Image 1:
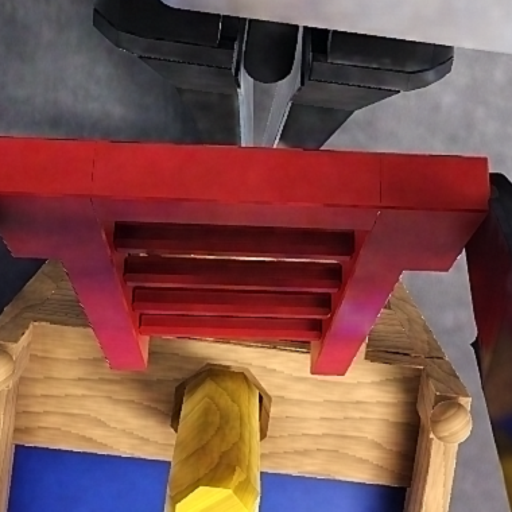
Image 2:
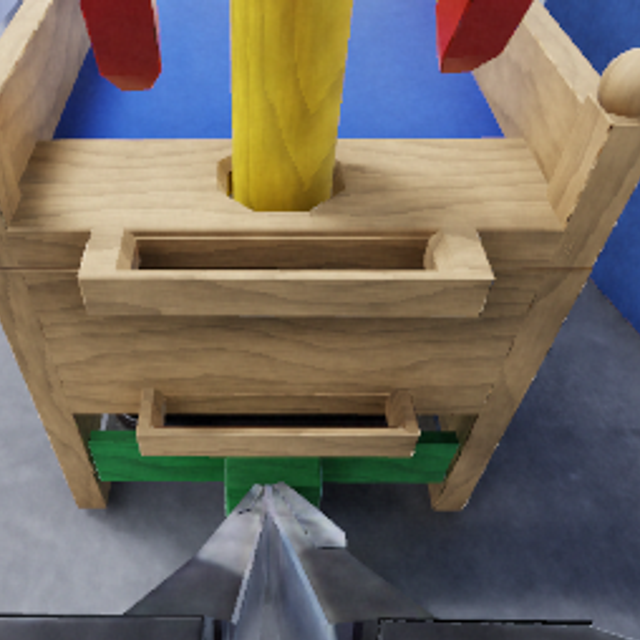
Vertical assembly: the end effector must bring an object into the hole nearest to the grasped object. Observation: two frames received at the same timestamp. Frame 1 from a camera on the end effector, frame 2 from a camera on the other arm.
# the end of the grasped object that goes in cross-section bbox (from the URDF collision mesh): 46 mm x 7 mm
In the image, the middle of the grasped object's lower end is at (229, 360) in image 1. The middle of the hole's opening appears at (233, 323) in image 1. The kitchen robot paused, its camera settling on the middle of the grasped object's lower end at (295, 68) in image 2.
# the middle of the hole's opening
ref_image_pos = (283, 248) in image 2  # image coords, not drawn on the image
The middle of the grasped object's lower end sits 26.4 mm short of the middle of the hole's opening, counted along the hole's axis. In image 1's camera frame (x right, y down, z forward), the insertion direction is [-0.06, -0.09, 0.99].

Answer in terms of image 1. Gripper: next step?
Tilt the object's rear end 29.8 deg farther from the camera, pivoting on its leading end. Turn it 5.1 deg clockwise, as seen from its rear end. Then slide it straight in.
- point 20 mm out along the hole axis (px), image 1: (231, 350)
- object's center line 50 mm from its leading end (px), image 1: (232, 293)
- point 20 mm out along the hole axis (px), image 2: (290, 121)
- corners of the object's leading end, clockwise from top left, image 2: (115, 61), (469, 41), (474, 76), (117, 96)
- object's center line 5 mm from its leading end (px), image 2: (300, 38)
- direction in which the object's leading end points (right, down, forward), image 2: [-0.01, 0.17, 0.99]
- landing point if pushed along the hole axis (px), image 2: (285, 247)
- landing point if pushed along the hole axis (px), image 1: (232, 323)
